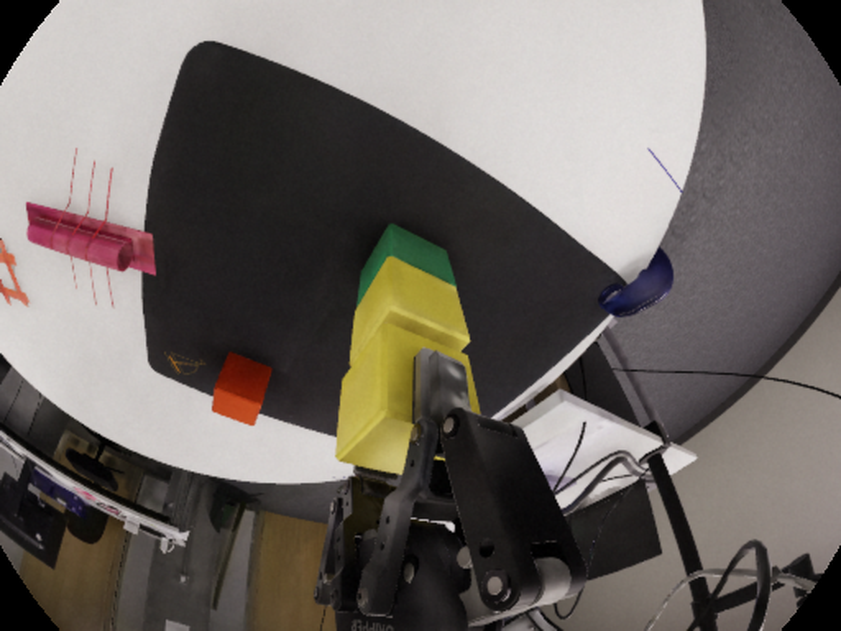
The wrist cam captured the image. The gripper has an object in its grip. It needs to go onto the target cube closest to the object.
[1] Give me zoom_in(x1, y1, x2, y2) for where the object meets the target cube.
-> zoom_in(280, 280, 490, 490)
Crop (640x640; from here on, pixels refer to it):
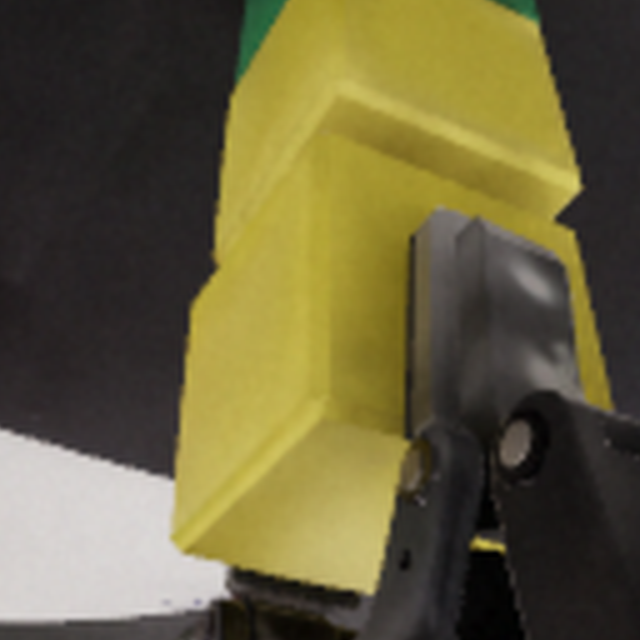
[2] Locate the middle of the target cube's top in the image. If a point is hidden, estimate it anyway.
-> [393, 232]
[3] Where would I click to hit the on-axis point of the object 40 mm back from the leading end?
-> [388, 470]
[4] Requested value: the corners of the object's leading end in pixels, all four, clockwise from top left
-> [321, 120], [577, 226], [422, 374], [192, 300]
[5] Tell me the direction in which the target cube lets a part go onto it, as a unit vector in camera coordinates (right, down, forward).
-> [-0.07, -0.65, 0.76]
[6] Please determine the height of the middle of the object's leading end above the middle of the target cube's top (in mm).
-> 5.6 mm
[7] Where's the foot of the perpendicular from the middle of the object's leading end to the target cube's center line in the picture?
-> [394, 256]
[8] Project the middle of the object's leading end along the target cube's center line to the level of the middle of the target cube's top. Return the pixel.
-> [377, 242]
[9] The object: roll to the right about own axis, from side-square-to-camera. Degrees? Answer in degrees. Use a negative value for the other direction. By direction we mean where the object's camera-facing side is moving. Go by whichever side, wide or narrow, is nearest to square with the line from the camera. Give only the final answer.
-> 32
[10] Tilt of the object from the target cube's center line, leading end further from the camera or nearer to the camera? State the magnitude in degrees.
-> 0°
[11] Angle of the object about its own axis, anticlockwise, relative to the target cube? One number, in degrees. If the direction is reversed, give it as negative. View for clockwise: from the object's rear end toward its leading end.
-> -1
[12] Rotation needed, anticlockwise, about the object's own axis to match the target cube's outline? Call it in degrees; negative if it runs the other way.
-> 1
